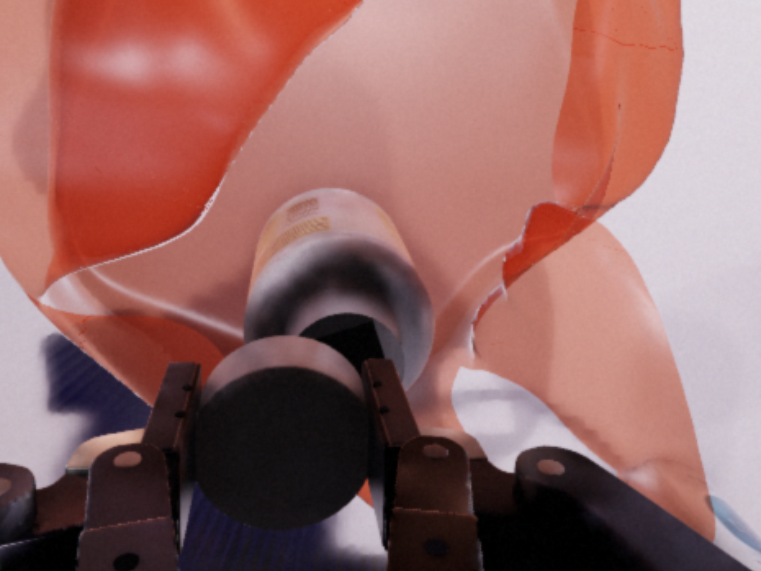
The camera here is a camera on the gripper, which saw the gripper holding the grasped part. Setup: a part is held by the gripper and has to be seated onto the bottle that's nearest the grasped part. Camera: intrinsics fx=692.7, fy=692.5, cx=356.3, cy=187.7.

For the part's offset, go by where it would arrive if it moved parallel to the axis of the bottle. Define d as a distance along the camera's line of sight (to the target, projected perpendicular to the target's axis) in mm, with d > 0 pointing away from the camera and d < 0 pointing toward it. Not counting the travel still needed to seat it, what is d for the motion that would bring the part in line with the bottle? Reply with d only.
-1.0
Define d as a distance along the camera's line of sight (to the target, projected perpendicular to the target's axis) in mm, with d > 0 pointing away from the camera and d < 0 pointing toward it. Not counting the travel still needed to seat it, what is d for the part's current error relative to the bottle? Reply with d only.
1.0
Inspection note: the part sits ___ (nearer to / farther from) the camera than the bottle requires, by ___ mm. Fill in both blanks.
Farther from, 1.0 mm
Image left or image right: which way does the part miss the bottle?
Image left
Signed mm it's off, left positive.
15.4 mm
